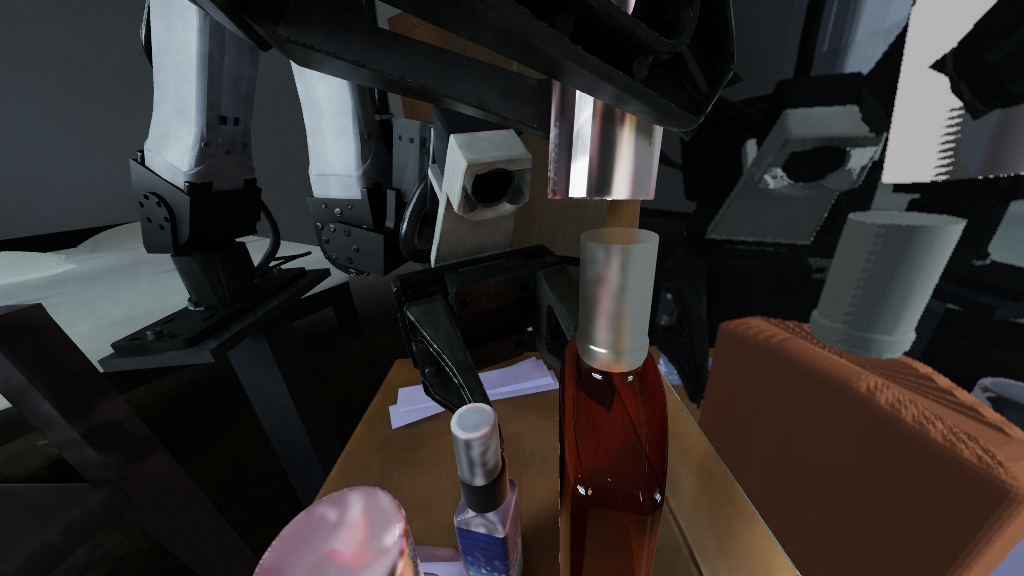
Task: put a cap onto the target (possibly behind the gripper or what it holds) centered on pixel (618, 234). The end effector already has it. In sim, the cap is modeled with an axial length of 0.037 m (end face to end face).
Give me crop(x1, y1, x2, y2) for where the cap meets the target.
crop(480, 50, 740, 310)
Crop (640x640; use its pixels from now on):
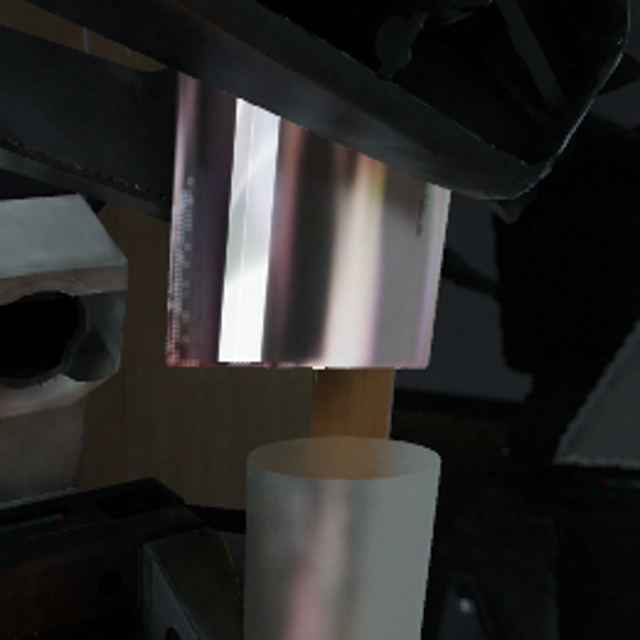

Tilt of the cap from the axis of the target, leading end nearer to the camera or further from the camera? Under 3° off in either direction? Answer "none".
nearer

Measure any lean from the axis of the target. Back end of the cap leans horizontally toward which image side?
Right

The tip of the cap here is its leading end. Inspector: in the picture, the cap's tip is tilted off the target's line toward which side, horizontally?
Left

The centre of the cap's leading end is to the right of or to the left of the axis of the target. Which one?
left

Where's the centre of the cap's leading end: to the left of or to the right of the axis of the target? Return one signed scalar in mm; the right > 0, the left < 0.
-4.8

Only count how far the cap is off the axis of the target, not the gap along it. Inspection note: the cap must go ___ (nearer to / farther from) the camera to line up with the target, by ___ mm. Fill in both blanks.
Farther from, 4.0 mm

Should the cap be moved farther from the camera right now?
Yes

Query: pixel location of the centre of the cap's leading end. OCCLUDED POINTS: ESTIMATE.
(291, 367)

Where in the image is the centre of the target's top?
(340, 455)

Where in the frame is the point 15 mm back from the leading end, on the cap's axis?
(306, 185)

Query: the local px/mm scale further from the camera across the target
2.5

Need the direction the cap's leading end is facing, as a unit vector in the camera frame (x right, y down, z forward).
[-0.01, 0.96, 0.27]

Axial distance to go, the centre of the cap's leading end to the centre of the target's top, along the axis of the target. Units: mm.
9.1 mm

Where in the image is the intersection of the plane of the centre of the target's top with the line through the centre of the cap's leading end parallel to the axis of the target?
(287, 465)

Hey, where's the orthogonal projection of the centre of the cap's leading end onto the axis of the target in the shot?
(346, 359)

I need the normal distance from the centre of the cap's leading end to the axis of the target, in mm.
6.3 mm
